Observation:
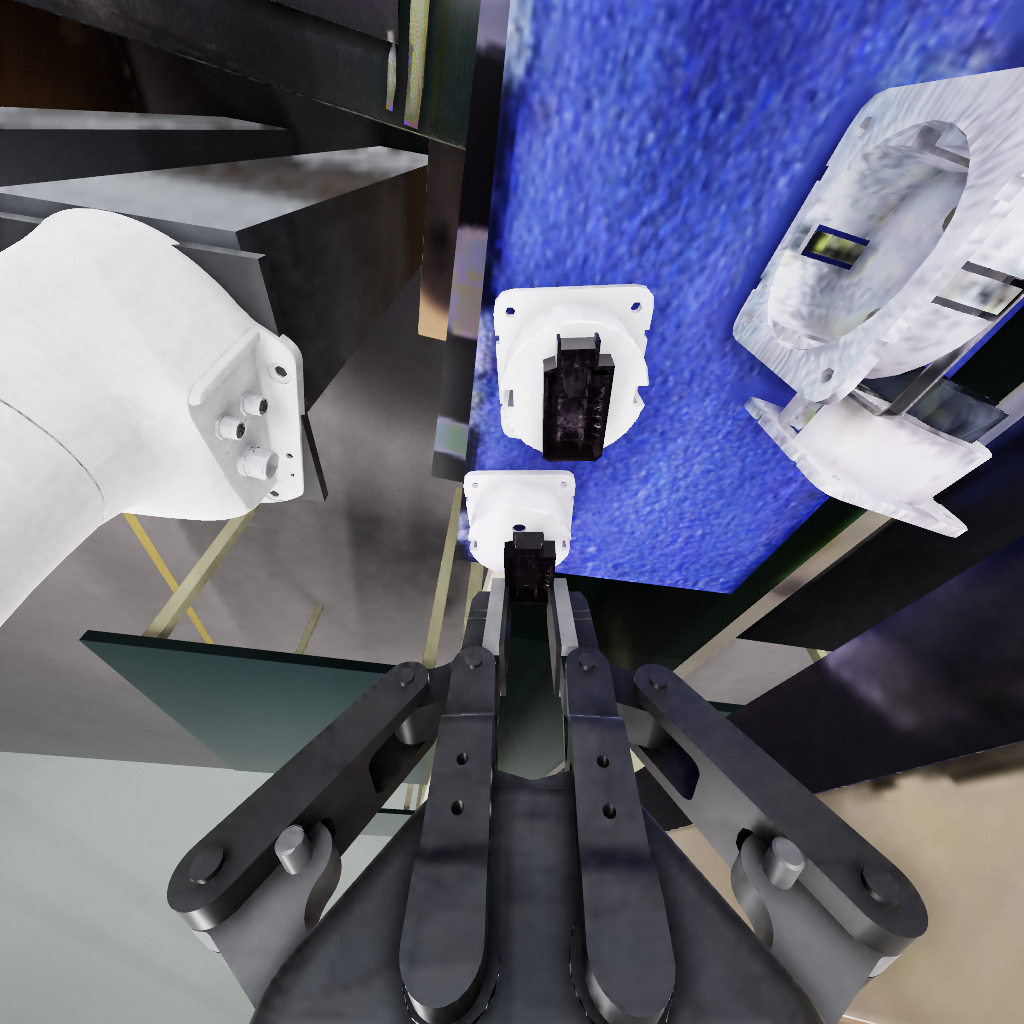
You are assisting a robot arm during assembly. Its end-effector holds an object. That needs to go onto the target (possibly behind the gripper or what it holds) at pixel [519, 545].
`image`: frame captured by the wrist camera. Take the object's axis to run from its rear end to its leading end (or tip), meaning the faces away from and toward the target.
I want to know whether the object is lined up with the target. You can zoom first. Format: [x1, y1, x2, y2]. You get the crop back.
[410, 400, 660, 650]
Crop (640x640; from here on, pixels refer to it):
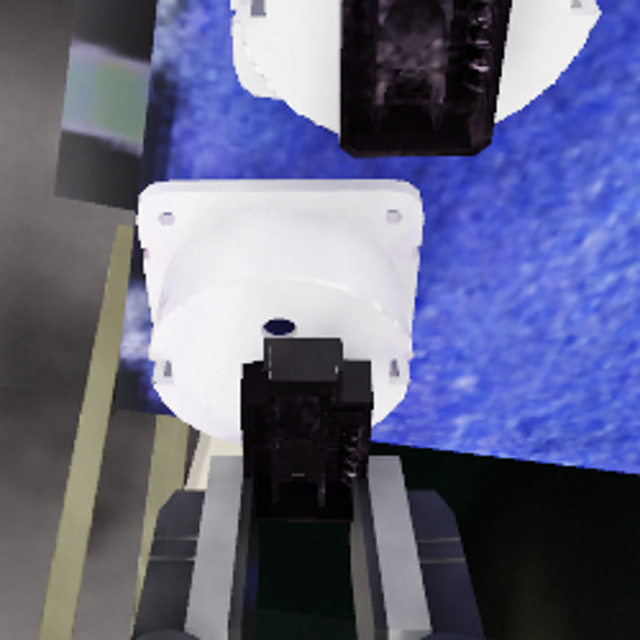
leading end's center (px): (305, 415)
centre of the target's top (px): (280, 372)
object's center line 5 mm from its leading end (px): (305, 443)
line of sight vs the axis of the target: 49 degrees
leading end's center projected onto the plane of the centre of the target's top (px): (304, 352)

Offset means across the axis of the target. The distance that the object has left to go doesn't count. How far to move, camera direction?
5 mm away from the camera.

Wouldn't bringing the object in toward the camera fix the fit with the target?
No

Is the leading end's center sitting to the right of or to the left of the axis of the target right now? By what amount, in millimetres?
right, 4 mm

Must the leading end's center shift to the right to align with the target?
no

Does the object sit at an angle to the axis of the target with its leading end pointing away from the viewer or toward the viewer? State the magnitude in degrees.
toward, 1 degree
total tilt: 1 degree
